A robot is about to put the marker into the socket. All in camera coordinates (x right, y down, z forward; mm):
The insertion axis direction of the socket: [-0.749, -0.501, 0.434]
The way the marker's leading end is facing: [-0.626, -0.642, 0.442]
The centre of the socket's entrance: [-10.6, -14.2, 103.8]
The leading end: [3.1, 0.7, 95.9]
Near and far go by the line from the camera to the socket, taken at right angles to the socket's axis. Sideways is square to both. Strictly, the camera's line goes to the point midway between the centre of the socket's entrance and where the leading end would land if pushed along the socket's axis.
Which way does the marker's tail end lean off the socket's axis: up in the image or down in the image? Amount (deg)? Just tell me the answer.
Down, 11°
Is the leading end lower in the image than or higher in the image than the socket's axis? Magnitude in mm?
Lower, 5 mm
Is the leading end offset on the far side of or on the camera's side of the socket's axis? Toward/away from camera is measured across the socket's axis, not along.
Far side
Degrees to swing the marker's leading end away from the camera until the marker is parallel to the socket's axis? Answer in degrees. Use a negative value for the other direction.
-1
